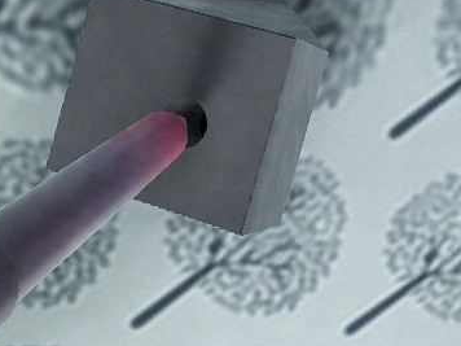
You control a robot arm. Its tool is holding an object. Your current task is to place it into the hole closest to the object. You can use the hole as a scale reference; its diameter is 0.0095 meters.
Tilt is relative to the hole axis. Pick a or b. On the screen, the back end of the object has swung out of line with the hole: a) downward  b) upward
a

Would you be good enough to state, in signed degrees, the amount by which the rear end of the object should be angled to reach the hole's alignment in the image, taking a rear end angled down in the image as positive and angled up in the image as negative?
-10°

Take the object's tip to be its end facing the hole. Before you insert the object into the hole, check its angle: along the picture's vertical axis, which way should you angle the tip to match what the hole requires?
Down

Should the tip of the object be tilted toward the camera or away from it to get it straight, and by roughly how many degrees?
Toward the camera, 9°

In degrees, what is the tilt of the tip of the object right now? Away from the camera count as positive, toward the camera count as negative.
+9°
